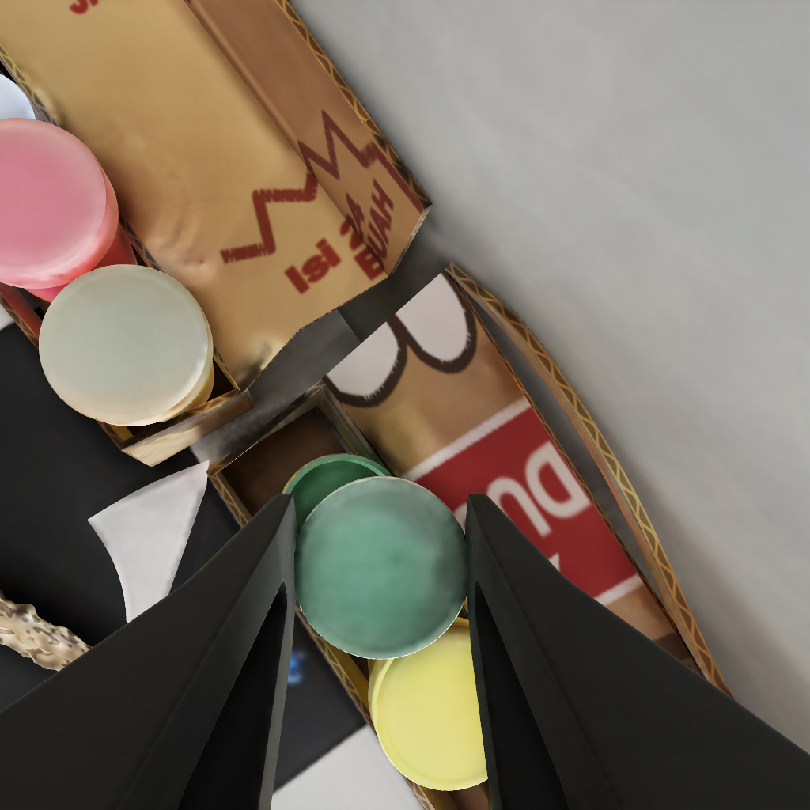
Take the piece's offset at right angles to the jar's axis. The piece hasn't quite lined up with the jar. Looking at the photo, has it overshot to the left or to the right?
It has overshot to the right.
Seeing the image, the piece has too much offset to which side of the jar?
The right
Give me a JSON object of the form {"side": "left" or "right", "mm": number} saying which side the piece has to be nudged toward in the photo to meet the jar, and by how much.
{"side": "left", "mm": 6}
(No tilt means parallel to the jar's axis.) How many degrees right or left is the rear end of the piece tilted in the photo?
8° left.
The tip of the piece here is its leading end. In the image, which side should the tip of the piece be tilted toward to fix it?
Left
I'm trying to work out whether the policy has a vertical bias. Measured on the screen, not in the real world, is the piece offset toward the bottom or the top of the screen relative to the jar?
Bottom
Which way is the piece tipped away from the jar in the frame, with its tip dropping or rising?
rising
